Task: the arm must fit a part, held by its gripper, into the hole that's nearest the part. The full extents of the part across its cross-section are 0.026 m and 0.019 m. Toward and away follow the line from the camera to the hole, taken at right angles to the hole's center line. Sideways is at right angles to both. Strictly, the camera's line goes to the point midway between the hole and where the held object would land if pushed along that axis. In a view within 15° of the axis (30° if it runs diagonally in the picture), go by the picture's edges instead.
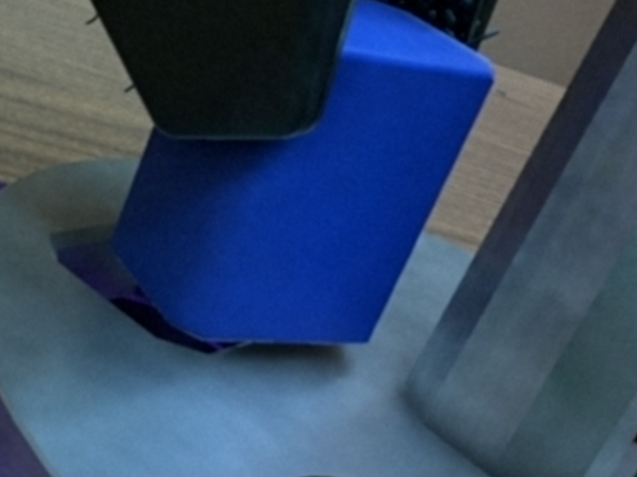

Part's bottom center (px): (236, 293)
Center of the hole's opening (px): (181, 278)
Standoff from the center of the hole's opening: 3 mm
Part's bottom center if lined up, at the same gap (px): (190, 258)

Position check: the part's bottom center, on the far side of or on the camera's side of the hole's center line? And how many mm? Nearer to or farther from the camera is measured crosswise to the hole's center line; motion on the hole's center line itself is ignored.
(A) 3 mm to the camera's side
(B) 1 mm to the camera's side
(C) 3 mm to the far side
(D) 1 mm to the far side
A

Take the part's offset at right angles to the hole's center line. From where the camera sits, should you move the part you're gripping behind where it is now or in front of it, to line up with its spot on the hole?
Behind

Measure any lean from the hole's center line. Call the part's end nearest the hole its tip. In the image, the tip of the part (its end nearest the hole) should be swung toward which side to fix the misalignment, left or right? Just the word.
left

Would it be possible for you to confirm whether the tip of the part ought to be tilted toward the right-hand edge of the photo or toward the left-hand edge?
It ought to be tilted toward the left-hand edge.

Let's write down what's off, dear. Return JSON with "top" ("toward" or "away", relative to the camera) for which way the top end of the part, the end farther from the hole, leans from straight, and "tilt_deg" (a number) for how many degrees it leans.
{"top": "toward", "tilt_deg": 3}

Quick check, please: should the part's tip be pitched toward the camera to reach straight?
Yes

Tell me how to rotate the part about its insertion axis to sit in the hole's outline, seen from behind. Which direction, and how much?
Counterclockwise, 23 degrees

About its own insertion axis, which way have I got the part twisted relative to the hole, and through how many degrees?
Clockwise, through 23 degrees.

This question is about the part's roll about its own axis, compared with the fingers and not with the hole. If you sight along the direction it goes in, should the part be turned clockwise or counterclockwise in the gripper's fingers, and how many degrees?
Counterclockwise, 24 degrees

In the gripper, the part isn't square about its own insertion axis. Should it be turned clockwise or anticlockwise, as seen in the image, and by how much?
anticlockwise, 24°
